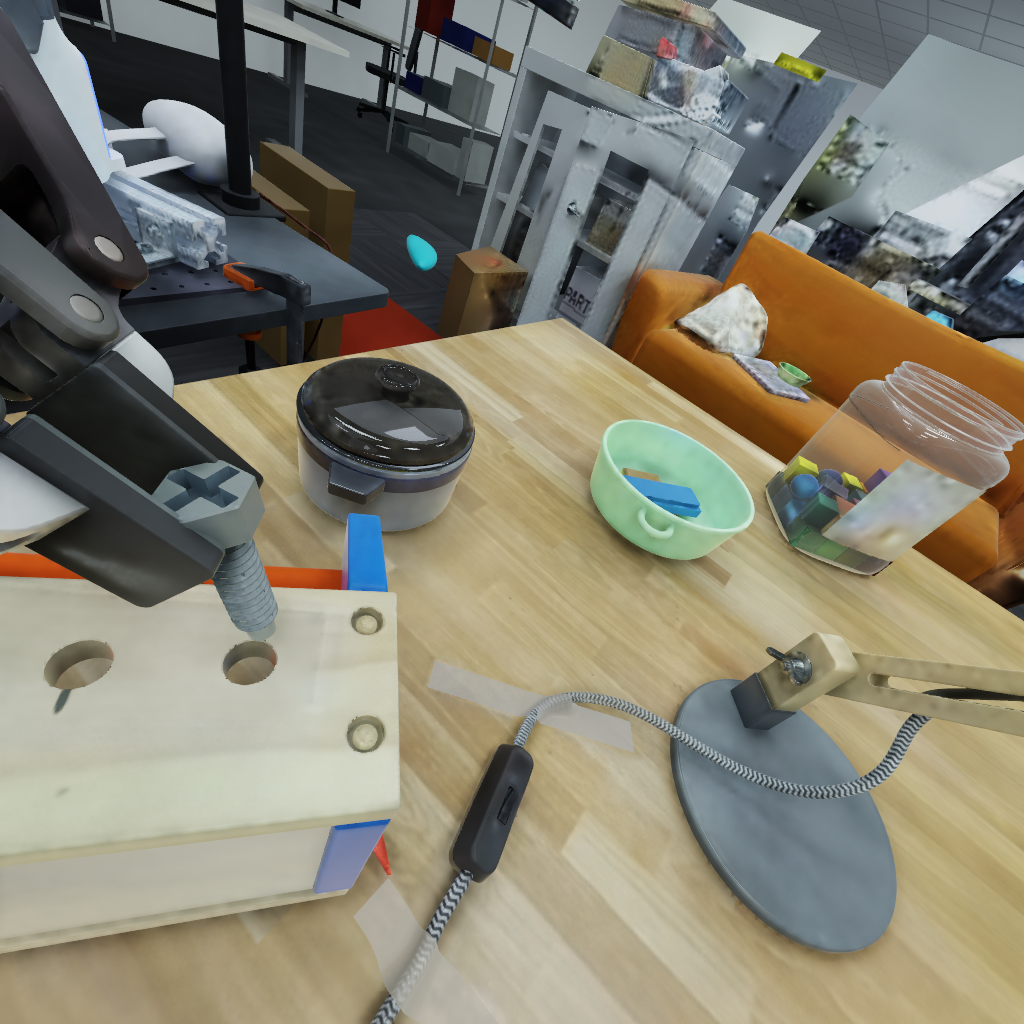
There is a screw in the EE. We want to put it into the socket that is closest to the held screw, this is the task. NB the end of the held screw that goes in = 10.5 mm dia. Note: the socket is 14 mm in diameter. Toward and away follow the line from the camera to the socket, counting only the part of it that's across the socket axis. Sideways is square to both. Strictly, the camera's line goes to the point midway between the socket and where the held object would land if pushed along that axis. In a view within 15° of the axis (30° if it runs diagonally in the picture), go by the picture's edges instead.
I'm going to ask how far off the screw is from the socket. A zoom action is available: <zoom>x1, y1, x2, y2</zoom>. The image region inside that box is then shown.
<zoom>150, 500, 380, 730</zoom>
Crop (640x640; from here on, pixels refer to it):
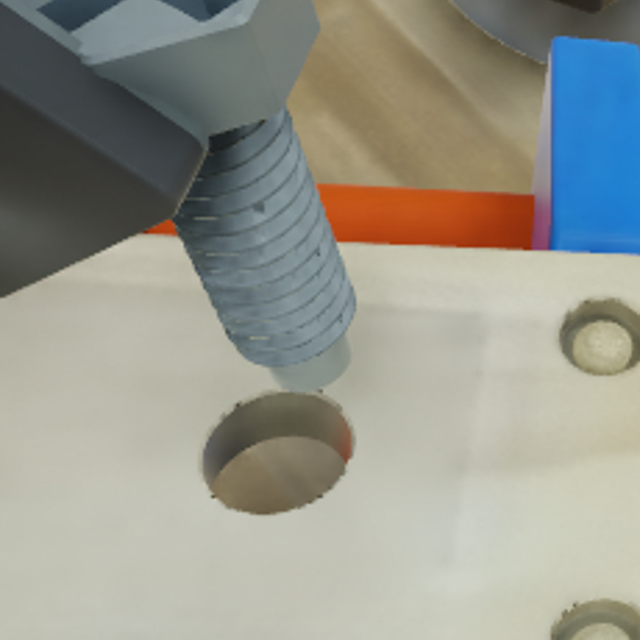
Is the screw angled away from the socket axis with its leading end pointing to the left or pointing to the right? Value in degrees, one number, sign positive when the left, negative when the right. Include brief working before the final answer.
Leading end at (313, 362)
30 mm back along its center line: (228, 162)
If it were straight, that would be at (309, 173)
The difference has a component of 81.0 px to the left
At about 13.6 px/mm, that's 81.0 / 13.6 = 6.0 mm
Its top leans asin(6.0 / 30) = 12° that way, so its leading end points to the right
Answer: -12
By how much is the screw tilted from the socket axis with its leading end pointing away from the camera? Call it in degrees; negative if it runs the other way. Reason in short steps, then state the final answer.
Leading end at (313, 362)
30 mm back along its center line: (228, 162)
If it were straight, that would be at (309, 173)
The difference has a component of 22.9 px further from the camera
At about 9.32 px/mm, that's 22.9 / 9.32 = 2.5 mm
Its top leans asin(2.5 / 30) = 5° that way, so its leading end points nearer to the camera
Answer: -5
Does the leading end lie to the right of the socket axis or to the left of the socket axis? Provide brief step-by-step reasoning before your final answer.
Leading end at (313, 362), socket at (278, 449)
Gap along the axis ≈ 16.8 mm
Pushed straight in, it lands at (314, 446)
Its miss has a component of 36.8 px to the right
Scale that way ≈ 10.76 px/mm
Offset = 36.8 / 10.76 = 3.4 mm
Answer: Right
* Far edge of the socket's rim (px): (276, 391)
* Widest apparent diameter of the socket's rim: 155 px
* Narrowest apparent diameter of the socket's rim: 117 px
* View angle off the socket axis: 28 degrees
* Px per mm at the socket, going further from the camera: 8.6
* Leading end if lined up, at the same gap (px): (273, 365)
